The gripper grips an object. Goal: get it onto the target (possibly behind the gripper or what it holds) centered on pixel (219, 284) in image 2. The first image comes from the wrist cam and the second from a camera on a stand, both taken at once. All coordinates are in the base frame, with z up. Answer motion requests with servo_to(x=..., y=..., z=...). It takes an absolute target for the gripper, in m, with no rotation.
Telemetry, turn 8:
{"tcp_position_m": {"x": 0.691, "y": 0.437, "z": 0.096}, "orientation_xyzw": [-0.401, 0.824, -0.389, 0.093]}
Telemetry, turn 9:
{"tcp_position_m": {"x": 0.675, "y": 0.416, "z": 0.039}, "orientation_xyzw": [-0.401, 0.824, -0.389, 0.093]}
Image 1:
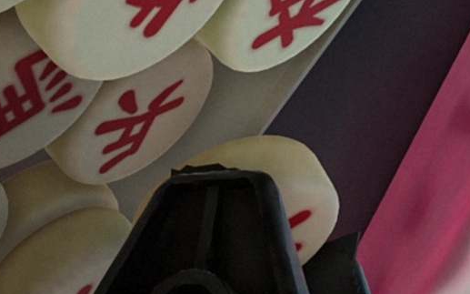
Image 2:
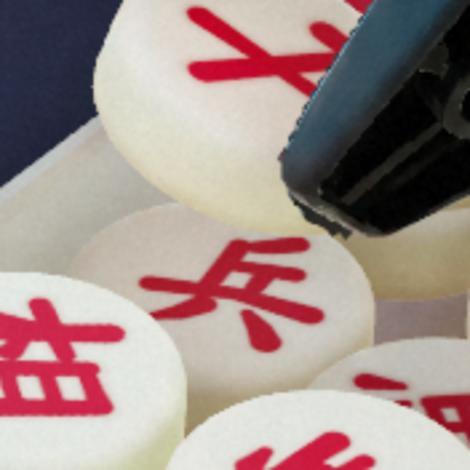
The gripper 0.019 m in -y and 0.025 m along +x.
servo_to(x=0.700, y=0.397, z=0.039)
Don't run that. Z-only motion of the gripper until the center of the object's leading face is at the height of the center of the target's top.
servo_to(x=0.675, y=0.416, z=0.022)
